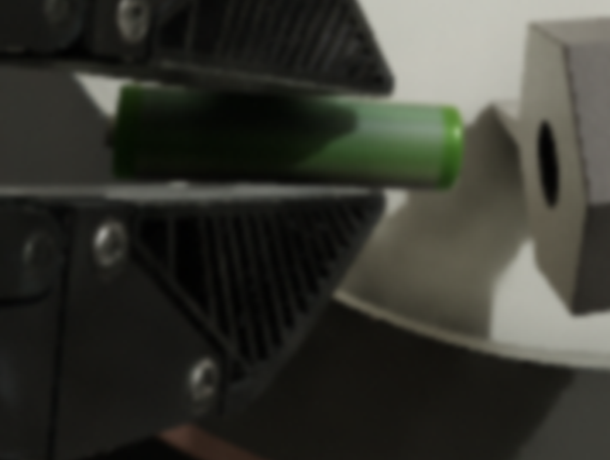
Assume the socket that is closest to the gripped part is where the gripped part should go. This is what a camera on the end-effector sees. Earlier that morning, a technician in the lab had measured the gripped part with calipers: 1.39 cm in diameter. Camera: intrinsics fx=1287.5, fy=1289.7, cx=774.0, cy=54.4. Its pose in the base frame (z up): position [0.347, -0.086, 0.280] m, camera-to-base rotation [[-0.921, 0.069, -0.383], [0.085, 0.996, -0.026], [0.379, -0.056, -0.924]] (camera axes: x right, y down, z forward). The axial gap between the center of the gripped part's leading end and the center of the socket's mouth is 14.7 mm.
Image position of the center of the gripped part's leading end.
[455, 148]
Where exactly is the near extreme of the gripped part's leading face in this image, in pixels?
[465, 147]
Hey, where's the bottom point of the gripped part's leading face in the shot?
[453, 192]
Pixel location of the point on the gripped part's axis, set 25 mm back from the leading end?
[291, 140]
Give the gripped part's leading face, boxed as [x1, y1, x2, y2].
[446, 105, 466, 192]
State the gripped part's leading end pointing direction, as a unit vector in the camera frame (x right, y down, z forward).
[0.90, 0.09, 0.44]
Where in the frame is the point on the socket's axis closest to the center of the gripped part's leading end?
[457, 173]
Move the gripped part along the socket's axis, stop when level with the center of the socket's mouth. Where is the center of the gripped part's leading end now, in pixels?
[546, 140]
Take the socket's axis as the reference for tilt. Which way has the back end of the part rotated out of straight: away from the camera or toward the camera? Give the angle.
Toward the camera, 4°
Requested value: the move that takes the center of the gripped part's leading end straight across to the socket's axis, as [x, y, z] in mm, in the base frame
[0.0, 4.0, -0.1]
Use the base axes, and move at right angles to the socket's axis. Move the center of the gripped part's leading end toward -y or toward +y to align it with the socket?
+y
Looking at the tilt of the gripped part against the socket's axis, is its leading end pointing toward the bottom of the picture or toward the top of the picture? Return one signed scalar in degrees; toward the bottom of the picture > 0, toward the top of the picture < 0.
8
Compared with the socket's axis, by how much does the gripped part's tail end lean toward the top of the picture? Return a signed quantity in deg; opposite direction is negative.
8
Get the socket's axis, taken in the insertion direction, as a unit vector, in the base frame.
[-1.00, 0.00, 0.00]
